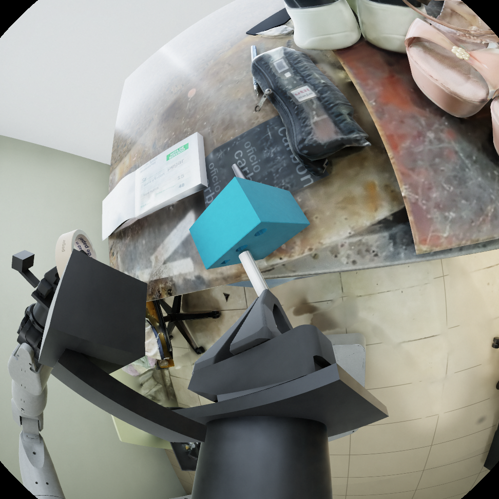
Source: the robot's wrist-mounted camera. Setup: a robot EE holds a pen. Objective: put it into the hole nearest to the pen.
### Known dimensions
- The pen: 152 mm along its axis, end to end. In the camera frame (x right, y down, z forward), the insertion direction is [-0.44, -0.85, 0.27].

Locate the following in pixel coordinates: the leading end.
[244, 254]
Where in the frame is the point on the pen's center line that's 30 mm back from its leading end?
[260, 286]
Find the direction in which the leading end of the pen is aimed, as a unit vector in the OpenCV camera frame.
[-0.43, -0.82, 0.38]
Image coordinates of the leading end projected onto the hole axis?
[244, 253]
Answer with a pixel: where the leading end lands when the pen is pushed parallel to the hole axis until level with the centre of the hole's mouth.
[241, 249]
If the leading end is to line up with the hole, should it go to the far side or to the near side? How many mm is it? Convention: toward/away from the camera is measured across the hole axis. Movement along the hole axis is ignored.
Can't tell exactly from this view: probably between 10.0 mm to the near side and 3.0 mm to the far side. I'd look again from closer, or from another side.
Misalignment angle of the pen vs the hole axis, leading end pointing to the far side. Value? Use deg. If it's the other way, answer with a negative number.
6
